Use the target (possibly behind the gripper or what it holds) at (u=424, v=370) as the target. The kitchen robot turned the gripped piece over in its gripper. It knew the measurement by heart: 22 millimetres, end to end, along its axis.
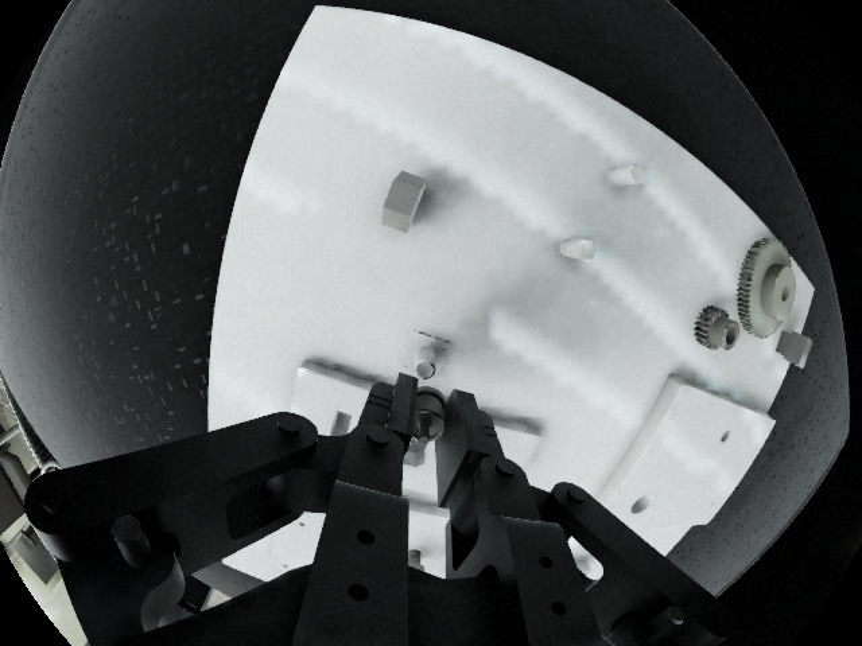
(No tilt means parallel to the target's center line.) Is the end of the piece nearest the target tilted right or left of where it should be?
right
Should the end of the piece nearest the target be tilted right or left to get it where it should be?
left
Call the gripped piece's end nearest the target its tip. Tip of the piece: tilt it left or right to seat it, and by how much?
Left by 2°
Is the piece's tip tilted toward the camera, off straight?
Yes.
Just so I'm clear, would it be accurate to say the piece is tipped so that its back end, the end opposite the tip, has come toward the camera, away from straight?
No
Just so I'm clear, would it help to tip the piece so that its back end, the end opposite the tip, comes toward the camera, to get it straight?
Yes
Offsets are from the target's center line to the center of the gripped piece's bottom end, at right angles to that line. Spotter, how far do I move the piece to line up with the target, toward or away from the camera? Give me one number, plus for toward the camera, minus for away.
+9 mm
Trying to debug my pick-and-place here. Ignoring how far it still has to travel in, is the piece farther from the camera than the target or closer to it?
Farther
